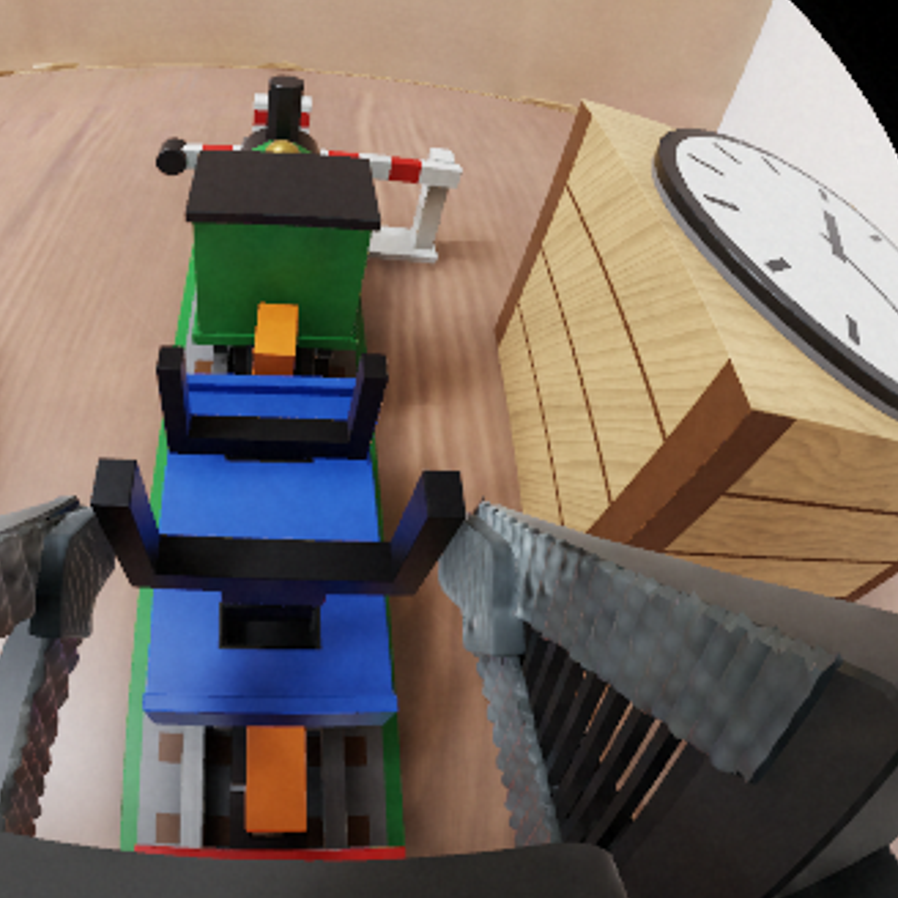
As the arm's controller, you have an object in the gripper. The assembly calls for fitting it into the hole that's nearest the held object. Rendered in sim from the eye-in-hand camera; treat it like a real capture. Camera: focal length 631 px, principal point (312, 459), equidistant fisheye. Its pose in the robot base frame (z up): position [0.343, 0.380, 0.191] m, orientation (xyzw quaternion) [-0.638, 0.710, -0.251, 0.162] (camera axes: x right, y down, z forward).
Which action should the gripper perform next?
Swing the object's back end 3° to the far side, pivoting on its leading end. Then slide it straight in.
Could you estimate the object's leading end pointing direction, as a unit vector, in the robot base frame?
[0.05, -0.02, -1.00]
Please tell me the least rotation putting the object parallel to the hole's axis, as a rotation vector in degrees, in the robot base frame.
[1, 3, 0]
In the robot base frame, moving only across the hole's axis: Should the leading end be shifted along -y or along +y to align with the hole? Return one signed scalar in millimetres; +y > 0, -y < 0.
0
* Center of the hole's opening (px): (269, 625)
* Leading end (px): (272, 590)
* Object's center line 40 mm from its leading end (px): (279, 497)
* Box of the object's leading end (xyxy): [224, 571, 320, 608]
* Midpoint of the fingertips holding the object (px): (277, 544)
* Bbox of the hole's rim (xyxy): [222, 605, 316, 645]
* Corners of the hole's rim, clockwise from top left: (223, 605), (315, 606), (316, 645), (222, 644)
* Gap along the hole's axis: 22 mm
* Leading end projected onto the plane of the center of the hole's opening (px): (269, 626)
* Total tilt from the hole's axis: 3°
